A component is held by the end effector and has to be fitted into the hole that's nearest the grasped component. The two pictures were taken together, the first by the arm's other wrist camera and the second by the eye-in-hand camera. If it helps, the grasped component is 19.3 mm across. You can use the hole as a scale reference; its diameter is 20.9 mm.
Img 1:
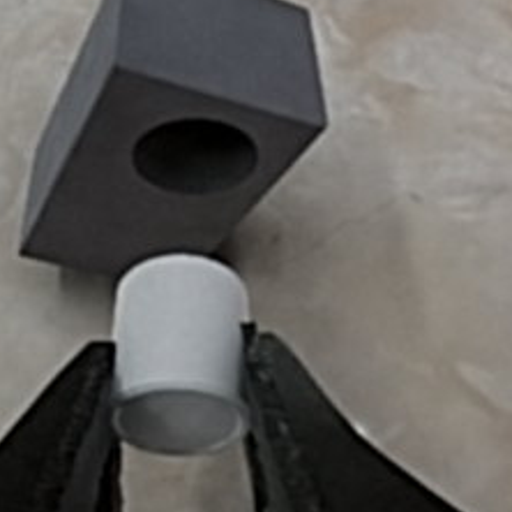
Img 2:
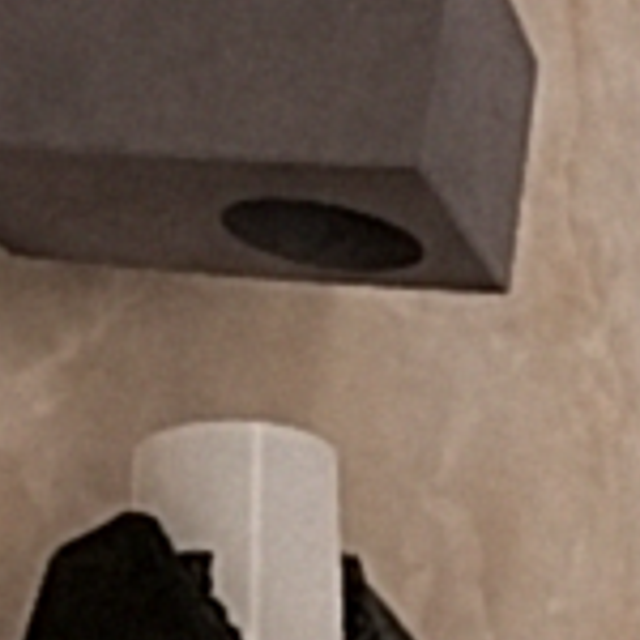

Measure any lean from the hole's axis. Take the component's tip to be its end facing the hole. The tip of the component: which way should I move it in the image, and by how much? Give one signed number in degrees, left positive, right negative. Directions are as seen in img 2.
-10°
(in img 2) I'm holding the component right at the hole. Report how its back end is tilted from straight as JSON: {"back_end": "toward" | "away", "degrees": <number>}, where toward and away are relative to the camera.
{"back_end": "toward", "degrees": 13}
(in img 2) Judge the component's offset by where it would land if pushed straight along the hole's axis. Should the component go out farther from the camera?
No
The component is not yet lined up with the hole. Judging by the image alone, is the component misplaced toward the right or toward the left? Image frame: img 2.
Toward the left
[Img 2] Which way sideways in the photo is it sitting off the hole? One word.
left
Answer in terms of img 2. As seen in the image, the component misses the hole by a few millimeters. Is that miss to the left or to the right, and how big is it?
To the left, 4 mm
